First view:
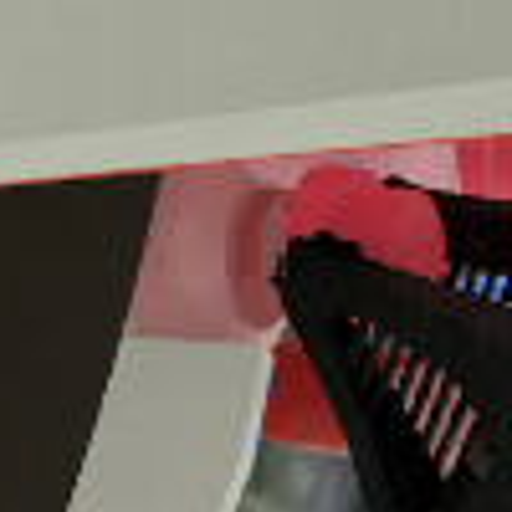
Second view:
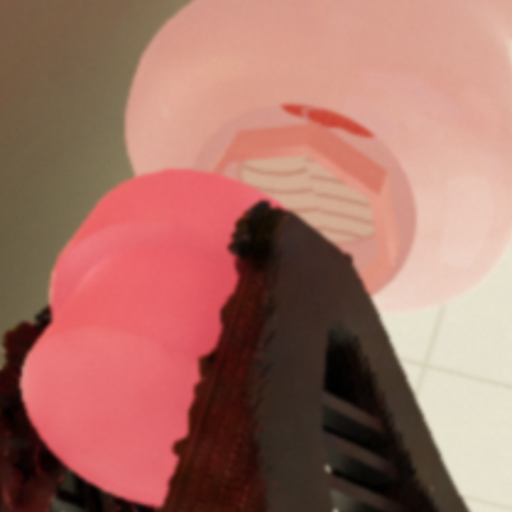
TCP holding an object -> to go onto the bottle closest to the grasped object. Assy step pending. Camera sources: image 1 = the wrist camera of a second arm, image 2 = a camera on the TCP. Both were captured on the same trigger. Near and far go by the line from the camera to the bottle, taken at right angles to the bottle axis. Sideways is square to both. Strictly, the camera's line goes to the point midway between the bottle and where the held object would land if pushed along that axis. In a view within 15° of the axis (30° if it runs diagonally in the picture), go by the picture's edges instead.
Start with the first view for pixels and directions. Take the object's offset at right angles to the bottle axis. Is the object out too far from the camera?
No
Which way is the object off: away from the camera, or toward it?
toward
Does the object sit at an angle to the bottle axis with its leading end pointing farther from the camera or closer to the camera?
farther
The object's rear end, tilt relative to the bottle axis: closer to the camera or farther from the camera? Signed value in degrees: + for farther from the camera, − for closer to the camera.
-4
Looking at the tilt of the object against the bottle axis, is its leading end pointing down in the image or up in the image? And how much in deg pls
up, 4°
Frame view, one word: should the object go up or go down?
down
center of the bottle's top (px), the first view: (291, 254)
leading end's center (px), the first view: (325, 249)
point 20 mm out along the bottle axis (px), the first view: (358, 256)
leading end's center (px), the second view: (206, 290)
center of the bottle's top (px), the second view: (285, 240)
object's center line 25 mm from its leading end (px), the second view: (135, 415)
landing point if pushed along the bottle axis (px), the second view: (235, 238)
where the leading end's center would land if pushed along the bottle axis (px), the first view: (276, 247)
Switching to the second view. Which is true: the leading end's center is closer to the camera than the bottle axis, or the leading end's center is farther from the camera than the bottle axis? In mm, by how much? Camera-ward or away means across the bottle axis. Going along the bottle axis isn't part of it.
farther, 3.3 mm
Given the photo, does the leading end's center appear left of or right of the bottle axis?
left
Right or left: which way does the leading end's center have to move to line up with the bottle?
right
